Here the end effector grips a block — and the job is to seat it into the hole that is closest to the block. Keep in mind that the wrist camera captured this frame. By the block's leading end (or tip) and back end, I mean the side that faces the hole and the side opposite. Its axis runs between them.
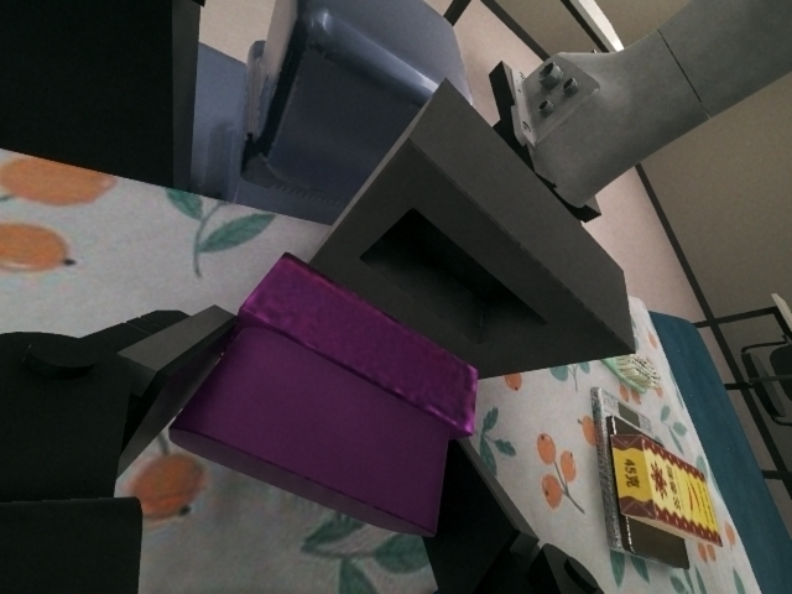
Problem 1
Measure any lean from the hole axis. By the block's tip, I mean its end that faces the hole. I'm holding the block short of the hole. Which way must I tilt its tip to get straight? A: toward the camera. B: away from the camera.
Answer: A
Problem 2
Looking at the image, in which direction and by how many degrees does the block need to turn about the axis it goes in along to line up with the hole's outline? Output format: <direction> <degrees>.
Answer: clockwise 4
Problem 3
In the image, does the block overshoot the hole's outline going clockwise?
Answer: No.
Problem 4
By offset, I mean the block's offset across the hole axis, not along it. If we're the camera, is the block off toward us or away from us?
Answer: toward us
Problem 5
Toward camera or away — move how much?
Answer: 5.7 mm away from the camera.
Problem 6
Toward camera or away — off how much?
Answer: 5.7 mm toward the camera.
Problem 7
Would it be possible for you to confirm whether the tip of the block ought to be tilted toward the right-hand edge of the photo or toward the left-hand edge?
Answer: It ought to be tilted toward the right-hand edge.
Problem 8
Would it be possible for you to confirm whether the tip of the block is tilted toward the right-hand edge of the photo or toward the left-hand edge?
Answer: It is tilted toward the left-hand edge.
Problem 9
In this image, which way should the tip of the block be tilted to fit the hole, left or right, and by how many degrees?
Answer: Right, 3 degrees
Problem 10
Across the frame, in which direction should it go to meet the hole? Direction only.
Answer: right
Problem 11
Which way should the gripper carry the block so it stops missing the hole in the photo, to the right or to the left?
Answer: It should carry it to the right.
